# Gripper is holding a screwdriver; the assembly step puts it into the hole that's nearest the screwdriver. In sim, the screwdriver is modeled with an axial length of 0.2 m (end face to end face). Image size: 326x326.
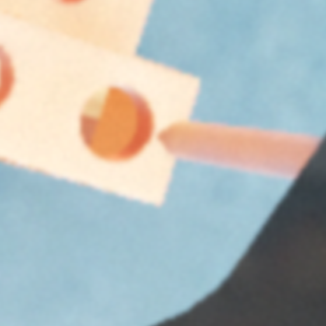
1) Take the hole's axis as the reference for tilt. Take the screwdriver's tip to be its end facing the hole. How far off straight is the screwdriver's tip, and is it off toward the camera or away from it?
4°, away from the camera

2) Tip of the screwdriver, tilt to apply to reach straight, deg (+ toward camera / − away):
4°

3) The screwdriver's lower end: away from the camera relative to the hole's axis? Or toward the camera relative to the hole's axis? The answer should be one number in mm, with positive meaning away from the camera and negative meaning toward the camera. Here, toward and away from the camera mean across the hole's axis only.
2.0

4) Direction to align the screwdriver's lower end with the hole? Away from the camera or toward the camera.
Toward
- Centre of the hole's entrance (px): [117, 123]
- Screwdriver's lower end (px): [163, 136]
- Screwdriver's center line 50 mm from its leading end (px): [283, 155]
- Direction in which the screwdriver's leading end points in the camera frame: [-0.43, 0.04, 0.90]
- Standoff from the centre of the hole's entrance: 16.5 mm
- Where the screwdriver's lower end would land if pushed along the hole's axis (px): [127, 130]
